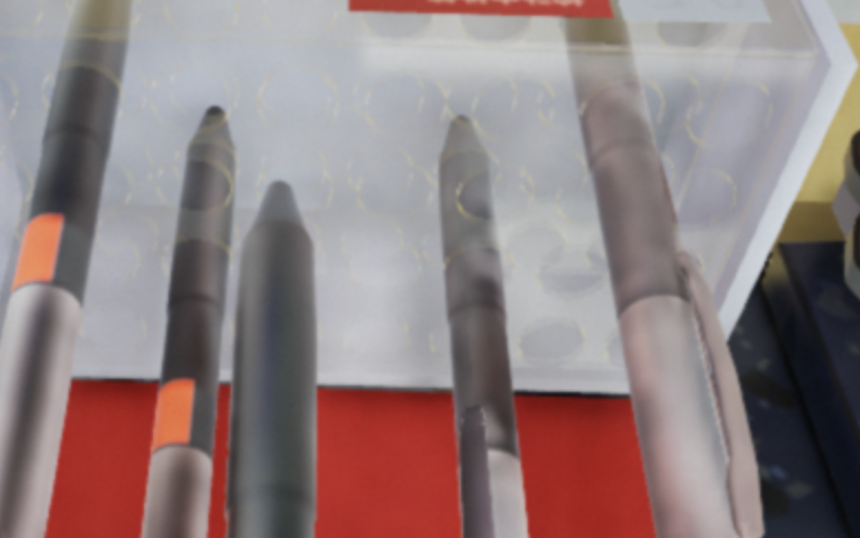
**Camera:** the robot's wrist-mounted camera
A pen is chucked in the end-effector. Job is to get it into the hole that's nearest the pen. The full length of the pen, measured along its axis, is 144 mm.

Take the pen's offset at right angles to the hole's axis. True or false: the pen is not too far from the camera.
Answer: True
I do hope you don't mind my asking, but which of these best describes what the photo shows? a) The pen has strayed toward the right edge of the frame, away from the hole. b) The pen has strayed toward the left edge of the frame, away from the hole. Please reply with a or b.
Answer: b
